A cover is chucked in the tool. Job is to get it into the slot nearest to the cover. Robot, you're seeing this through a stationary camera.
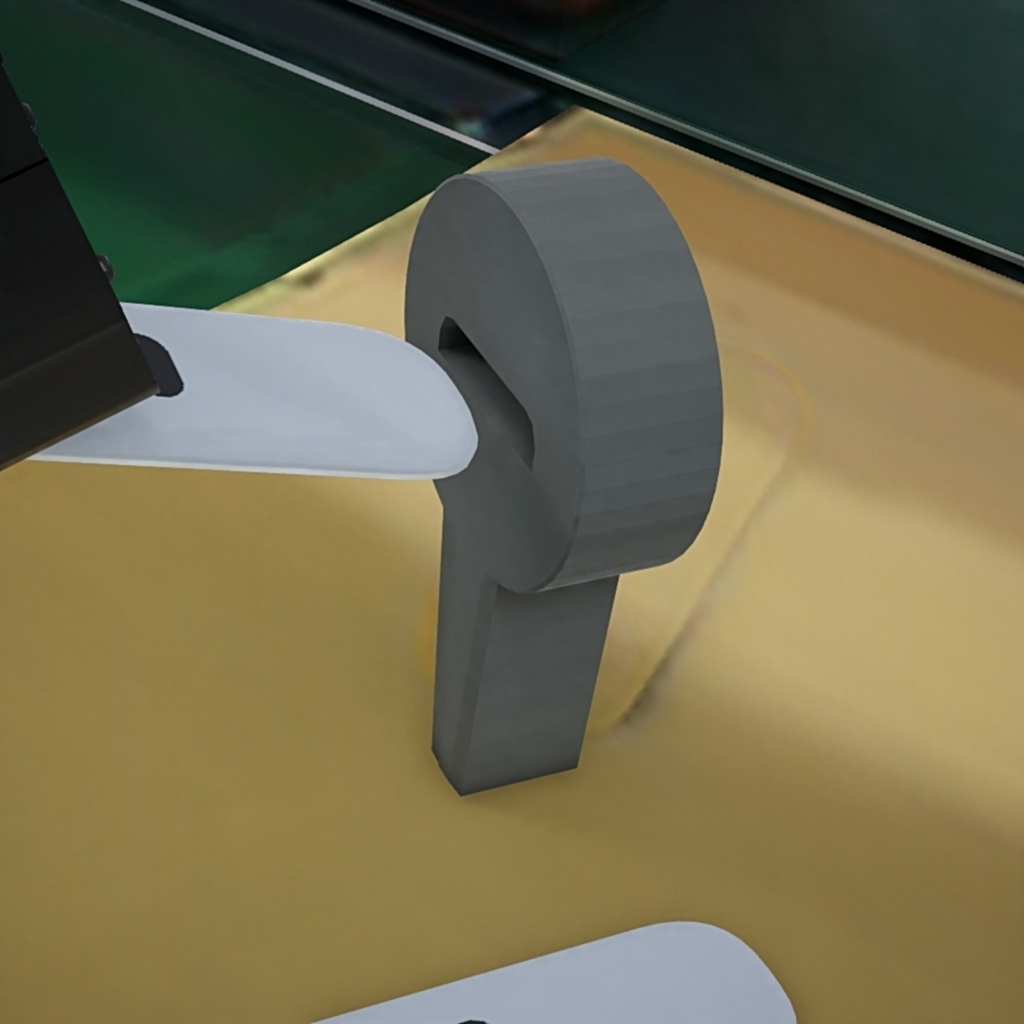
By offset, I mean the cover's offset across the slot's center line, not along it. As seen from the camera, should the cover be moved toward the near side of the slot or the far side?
far
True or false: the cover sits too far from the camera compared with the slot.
False
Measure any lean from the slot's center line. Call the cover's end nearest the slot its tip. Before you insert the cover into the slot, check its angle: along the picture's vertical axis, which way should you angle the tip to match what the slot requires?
Up
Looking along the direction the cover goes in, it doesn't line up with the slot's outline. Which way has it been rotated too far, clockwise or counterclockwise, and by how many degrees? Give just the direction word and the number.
clockwise 6
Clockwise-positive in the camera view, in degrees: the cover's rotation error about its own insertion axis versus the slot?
6°
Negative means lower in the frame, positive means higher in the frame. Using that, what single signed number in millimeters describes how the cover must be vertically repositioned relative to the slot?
+2 mm
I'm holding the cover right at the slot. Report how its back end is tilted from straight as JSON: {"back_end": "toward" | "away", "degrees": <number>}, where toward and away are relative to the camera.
{"back_end": "toward", "degrees": 10}
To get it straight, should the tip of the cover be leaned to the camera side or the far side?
Lean it 10° to the camera side.
